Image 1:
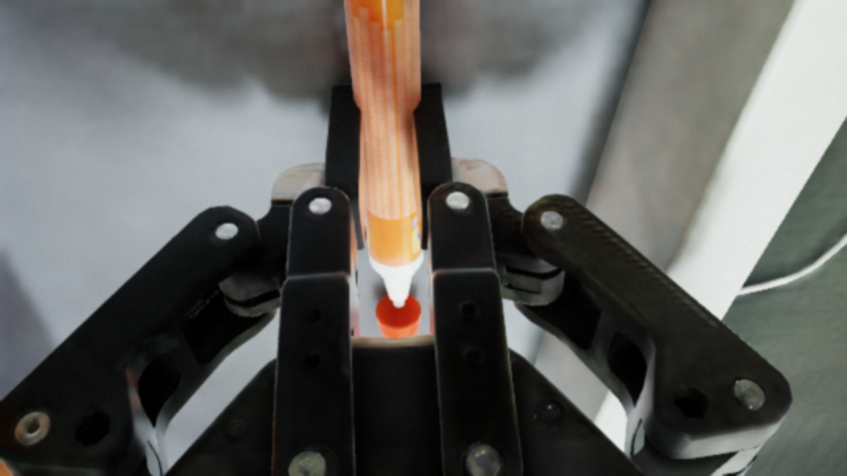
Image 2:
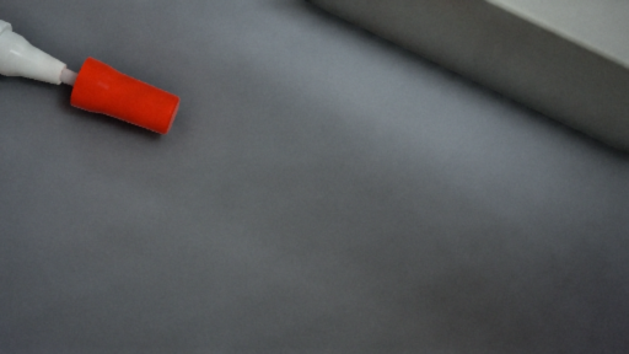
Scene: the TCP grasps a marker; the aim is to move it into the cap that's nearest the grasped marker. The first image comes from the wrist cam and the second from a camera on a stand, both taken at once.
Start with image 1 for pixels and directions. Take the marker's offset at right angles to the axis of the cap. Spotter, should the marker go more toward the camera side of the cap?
Yes

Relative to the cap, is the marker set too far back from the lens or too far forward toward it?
Too far back from the lens, 2 mm.

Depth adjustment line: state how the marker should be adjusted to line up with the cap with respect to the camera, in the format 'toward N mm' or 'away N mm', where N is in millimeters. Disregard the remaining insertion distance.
toward 2 mm
